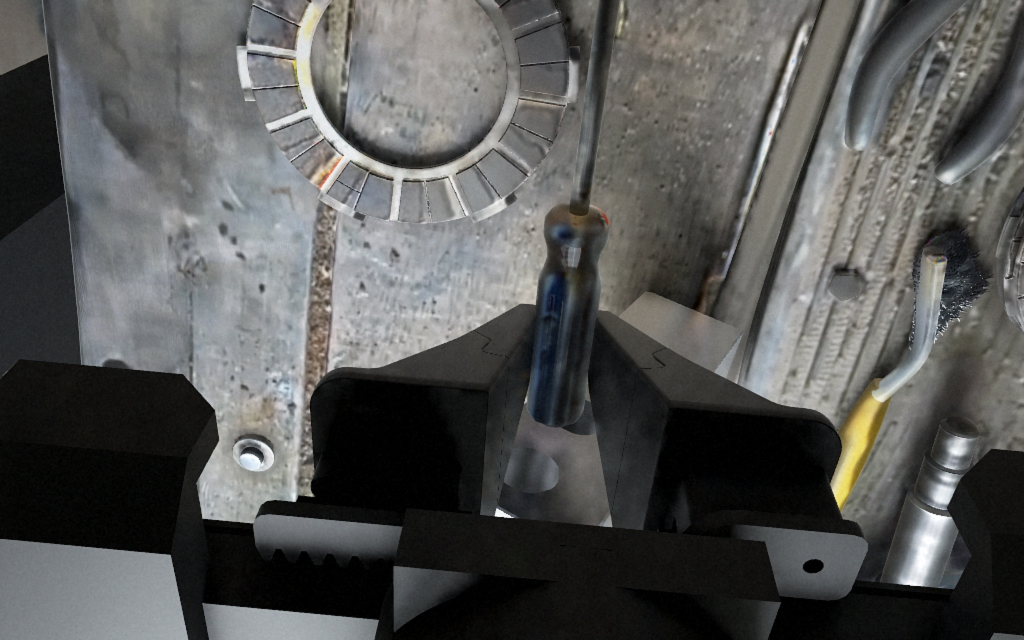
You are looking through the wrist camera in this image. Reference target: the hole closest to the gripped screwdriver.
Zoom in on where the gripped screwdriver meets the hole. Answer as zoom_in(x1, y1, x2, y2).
zoom_in(400, 180, 690, 470)
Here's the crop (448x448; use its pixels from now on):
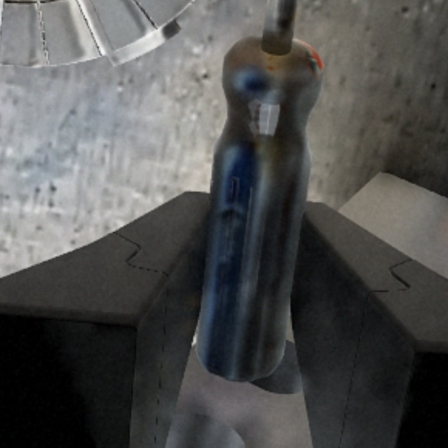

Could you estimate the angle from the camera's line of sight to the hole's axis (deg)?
54.1

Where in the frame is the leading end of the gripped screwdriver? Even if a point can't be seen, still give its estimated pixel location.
x=236, y=365

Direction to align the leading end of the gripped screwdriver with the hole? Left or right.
right

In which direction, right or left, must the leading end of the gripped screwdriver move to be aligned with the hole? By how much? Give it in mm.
6.2 mm right

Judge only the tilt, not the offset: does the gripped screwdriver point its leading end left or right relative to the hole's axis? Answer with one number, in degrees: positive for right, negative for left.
5.6

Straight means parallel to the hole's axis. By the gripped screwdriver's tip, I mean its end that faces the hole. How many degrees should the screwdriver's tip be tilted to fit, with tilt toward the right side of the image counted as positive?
-5.6°

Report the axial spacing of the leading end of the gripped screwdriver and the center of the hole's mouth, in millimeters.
2.7

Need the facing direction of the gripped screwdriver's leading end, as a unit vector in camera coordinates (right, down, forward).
[-0.08, 0.85, 0.52]

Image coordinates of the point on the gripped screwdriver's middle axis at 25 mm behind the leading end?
x=253, y=237

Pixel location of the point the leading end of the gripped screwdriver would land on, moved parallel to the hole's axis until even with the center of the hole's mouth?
x=232, y=378

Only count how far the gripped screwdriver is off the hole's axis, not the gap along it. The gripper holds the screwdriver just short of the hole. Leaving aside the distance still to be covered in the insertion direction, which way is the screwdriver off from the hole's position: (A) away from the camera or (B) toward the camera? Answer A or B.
B

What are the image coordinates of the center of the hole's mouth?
x=275, y=363

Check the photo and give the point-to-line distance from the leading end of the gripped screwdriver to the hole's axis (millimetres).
9.4
